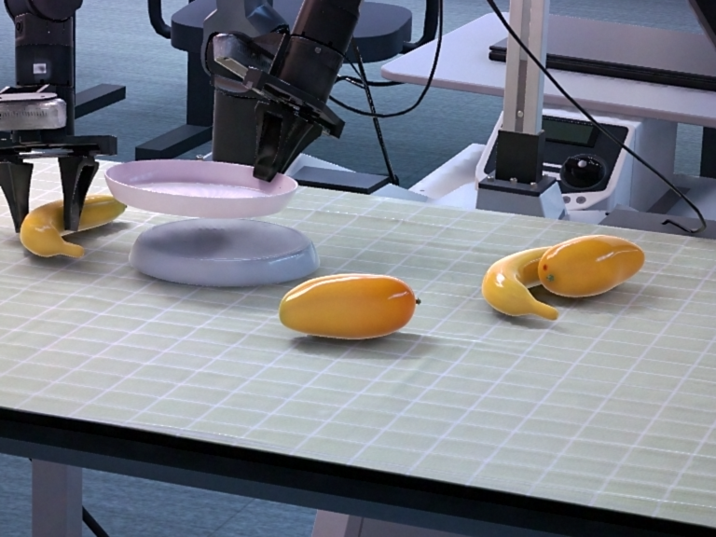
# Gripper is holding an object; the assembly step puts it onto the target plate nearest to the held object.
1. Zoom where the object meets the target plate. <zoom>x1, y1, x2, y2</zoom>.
<zoom>0, 70, 380, 450</zoom>
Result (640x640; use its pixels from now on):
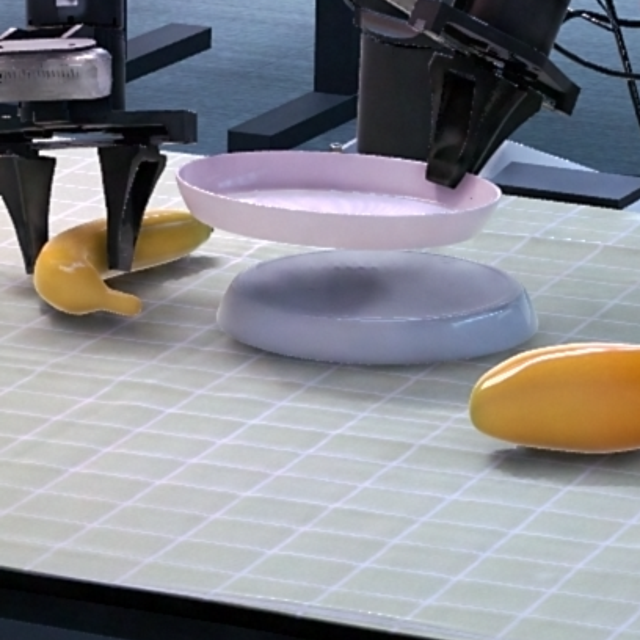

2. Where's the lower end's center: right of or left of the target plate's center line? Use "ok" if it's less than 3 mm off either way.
Left

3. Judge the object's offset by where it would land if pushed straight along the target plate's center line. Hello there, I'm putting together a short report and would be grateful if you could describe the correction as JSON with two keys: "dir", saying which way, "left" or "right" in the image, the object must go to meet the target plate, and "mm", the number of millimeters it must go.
{"dir": "right", "mm": 25}

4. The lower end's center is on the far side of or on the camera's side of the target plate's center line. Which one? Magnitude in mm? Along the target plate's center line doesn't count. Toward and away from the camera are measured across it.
Hard to tell from this view: probably between 25 mm to the camera's side and 10 mm to the camera's side. I'd look again from closer, or from another side.

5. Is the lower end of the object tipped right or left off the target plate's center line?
Left

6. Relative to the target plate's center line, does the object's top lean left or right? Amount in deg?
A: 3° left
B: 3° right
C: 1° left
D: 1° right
B

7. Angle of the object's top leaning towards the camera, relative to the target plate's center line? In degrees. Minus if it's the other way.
-3

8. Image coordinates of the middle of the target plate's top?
(378, 282)

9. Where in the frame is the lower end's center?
(336, 220)

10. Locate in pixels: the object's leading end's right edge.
(482, 230)

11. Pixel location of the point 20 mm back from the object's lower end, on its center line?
(338, 186)

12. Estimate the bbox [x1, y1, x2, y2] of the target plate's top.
[234, 246, 521, 321]

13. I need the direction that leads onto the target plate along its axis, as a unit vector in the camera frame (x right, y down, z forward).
[-0.03, 0.96, 0.27]

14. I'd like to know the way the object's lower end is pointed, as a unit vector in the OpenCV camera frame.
[-0.08, 0.97, 0.22]

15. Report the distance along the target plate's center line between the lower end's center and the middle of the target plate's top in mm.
40 mm

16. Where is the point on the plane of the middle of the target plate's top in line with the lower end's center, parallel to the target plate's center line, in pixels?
(335, 289)
